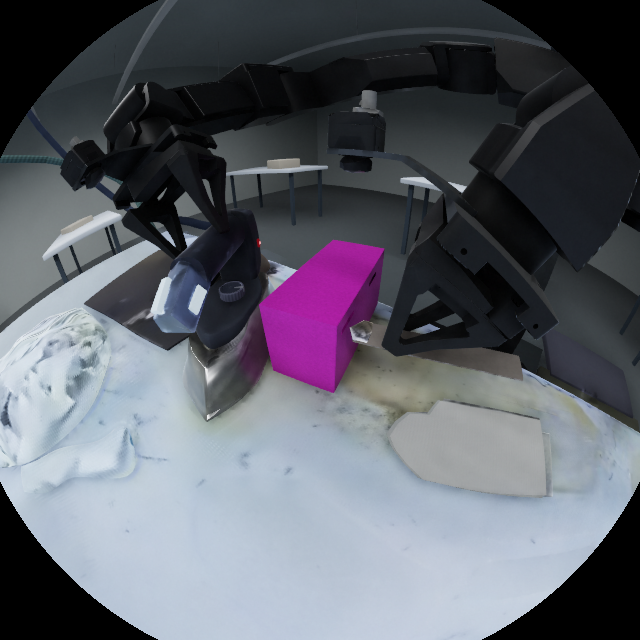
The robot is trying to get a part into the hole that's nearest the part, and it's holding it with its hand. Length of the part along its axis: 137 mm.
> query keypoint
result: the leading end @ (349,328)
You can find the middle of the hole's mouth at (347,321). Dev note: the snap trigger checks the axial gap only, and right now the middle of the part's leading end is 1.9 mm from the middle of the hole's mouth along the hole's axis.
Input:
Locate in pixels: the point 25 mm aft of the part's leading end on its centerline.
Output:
(381,335)
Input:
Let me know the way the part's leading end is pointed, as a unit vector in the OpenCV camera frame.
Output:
[-0.90, -0.21, 0.38]
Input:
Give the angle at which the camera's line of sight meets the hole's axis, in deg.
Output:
77
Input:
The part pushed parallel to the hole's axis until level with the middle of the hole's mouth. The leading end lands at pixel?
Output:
(347,327)
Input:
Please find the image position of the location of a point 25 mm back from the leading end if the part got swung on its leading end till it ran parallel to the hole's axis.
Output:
(381,337)
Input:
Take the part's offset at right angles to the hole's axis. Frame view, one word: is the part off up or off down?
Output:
down
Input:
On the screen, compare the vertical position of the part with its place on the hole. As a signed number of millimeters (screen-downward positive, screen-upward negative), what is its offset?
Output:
+4.7 mm
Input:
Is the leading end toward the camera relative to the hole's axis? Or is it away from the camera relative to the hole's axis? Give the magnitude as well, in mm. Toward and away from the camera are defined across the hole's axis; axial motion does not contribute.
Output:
Can't tell exactly from this view: probably between 5.0 mm toward and 9.0 mm away. A closer look or another angle would help.
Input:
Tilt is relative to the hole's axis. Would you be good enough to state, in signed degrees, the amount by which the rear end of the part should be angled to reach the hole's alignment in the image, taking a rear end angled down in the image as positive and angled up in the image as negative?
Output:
+2°
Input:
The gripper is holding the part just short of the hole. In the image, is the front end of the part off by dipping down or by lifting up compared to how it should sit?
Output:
down
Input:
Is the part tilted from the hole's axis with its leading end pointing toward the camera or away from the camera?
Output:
Away
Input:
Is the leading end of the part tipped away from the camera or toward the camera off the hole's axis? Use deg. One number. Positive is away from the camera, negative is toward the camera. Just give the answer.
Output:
3
